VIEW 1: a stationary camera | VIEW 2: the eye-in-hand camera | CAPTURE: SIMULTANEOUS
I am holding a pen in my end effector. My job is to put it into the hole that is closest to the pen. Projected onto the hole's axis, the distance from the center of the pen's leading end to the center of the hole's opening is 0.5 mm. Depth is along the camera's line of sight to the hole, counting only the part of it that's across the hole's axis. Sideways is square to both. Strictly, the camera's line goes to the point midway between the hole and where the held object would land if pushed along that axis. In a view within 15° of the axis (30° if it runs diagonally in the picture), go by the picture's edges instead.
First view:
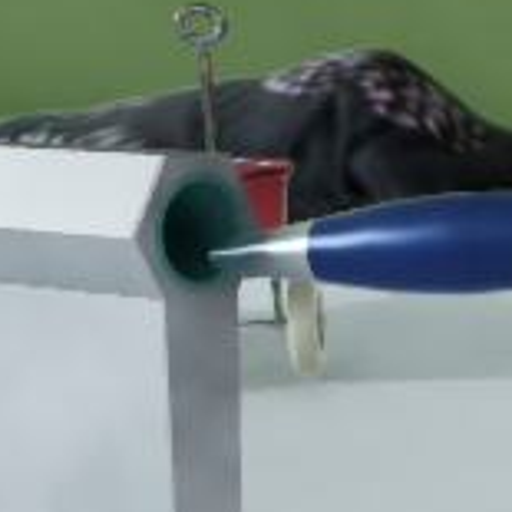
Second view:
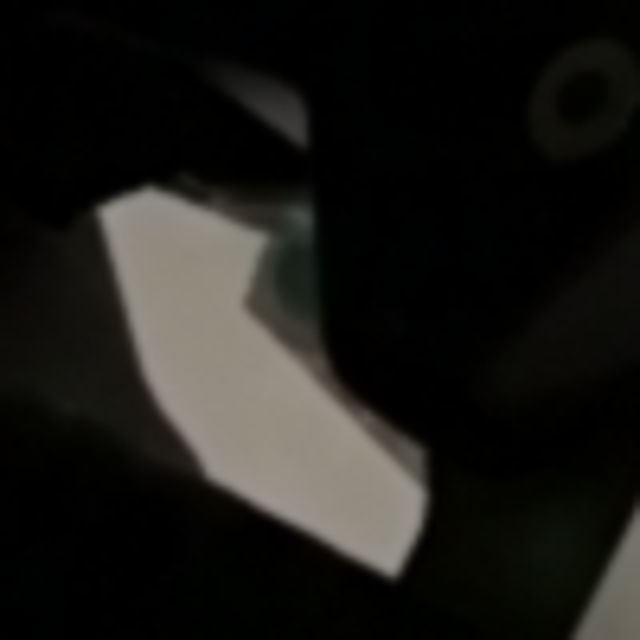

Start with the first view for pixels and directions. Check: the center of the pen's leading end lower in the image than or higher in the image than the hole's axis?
Lower
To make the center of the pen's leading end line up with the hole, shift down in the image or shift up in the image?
Up
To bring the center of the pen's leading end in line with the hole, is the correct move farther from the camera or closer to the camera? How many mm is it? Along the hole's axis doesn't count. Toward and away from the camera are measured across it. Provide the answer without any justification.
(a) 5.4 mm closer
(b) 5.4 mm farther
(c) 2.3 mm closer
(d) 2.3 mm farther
c
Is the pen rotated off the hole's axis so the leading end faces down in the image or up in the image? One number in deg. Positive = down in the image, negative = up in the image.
6.7
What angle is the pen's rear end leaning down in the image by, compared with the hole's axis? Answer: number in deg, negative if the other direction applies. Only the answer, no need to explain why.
-6.7
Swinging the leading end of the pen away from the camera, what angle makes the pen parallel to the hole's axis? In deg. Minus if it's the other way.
7.3
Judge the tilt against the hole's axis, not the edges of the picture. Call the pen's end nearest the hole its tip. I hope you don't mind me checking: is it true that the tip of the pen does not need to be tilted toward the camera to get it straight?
Yes
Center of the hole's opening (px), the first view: [200, 231]
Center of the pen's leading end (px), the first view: [216, 256]
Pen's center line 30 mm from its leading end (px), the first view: [440, 244]
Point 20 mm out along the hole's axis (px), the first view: [334, 242]
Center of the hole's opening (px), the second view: [343, 252]
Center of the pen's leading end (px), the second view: [316, 232]
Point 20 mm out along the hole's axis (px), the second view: [222, 122]
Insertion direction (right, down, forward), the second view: [0.54, 0.66, 0.53]
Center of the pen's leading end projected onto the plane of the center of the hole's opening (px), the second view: [319, 236]
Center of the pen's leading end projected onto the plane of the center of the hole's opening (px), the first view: [213, 256]
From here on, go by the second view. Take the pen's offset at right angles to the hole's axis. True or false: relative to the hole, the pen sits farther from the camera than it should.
True
